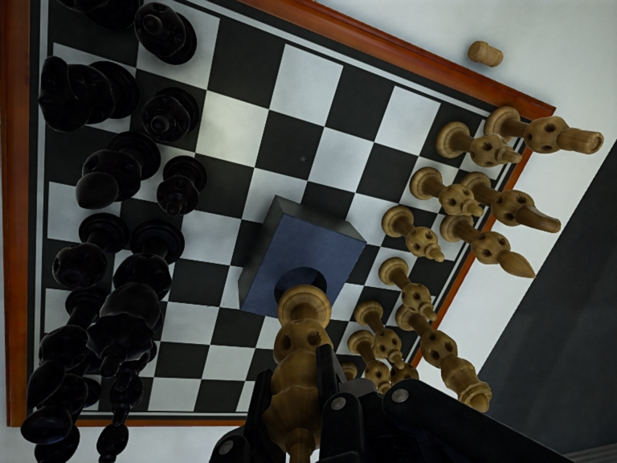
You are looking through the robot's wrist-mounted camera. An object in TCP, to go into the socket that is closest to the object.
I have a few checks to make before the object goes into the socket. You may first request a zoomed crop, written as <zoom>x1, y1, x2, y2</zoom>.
<zoom>160, 143, 480, 463</zoom>
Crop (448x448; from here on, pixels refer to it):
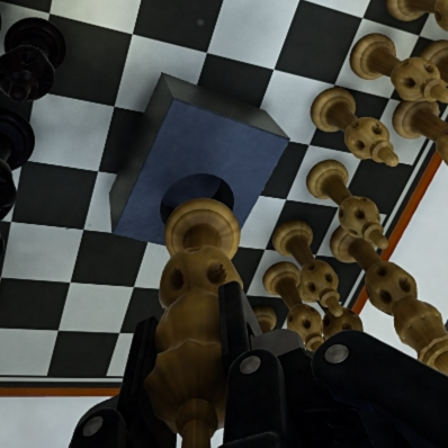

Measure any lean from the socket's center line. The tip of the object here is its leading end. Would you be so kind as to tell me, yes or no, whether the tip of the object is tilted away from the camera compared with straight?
Yes

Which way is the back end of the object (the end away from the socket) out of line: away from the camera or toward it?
Toward it

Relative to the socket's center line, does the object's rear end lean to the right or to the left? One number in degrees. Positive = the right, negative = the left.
-8

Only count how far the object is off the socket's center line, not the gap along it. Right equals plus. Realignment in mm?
2.0 mm

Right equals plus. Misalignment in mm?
-2.0 mm

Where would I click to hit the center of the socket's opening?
(197, 206)

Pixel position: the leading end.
(202, 232)

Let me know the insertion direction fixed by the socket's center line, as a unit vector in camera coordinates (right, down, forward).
[-0.22, -0.40, 0.89]

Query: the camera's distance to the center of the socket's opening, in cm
24.2 cm

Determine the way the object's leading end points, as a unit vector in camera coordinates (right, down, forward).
[0.00, -0.19, 0.98]

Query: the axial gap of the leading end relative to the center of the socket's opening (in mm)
20.0

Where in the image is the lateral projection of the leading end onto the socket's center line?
(206, 230)

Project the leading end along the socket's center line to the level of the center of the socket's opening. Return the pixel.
(193, 208)
